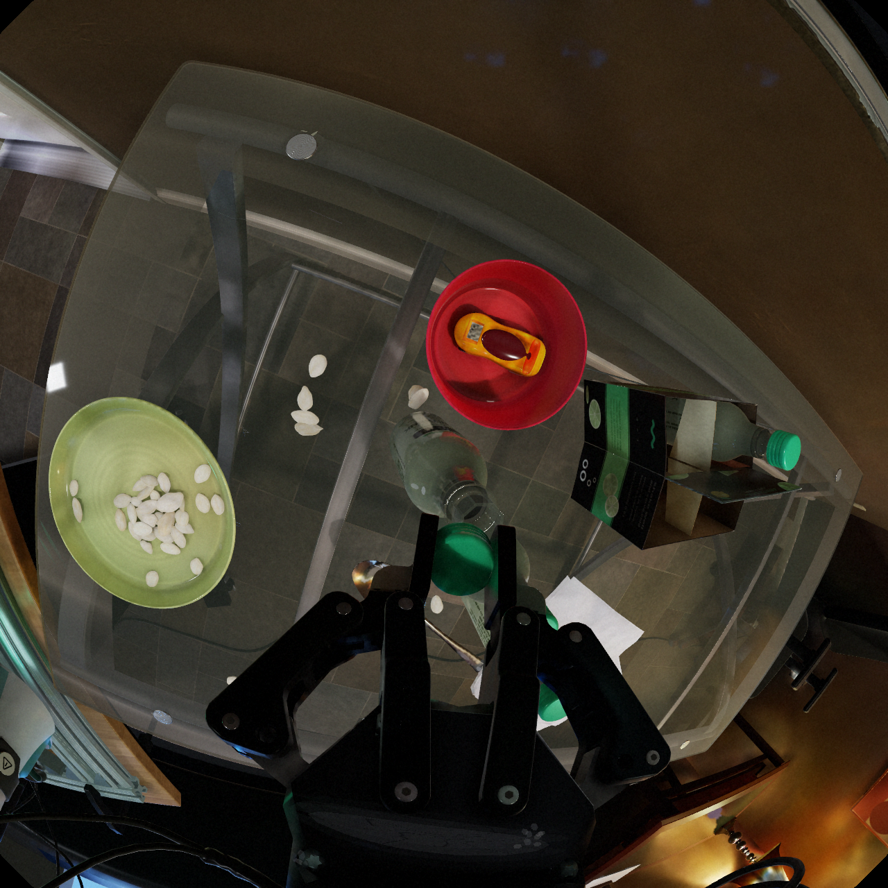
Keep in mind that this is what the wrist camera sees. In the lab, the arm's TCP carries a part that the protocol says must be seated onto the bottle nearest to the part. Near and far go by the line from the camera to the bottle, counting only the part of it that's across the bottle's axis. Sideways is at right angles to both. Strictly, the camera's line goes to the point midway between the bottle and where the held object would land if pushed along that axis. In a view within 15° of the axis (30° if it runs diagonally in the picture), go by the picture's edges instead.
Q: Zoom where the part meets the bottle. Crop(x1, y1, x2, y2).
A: crop(370, 450, 530, 610)
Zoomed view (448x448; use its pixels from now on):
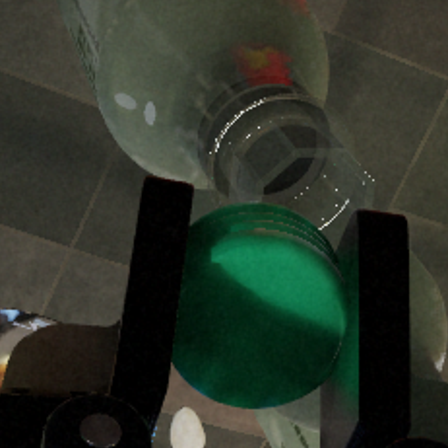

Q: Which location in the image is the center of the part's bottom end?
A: (251, 282)

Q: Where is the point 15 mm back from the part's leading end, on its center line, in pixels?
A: (257, 324)

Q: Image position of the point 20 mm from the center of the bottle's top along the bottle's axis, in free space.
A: (357, 266)

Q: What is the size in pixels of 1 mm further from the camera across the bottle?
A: 5.7

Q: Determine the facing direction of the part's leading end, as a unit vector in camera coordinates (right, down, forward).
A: [-0.02, -0.13, 0.99]

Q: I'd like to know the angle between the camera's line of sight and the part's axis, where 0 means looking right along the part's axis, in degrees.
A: 22°

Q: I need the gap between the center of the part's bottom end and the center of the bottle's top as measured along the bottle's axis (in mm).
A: 6 mm

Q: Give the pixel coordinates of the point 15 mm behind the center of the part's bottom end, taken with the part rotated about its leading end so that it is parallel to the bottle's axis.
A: (279, 332)

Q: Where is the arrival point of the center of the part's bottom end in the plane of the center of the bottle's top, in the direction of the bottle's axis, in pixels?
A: (240, 263)

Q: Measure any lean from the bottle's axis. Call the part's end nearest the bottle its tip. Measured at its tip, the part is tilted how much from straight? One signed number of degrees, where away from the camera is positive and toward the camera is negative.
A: +11°

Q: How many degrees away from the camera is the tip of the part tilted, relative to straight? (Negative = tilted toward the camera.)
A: 11°

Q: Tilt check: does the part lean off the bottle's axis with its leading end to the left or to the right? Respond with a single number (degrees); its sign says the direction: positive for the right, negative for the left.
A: 7

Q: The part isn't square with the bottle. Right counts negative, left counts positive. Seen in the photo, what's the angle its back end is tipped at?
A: 7°

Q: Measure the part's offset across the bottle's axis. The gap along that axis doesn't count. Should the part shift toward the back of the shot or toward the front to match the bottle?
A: Toward the front

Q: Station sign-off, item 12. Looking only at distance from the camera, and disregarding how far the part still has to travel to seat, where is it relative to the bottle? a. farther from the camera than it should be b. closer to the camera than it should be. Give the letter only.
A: a
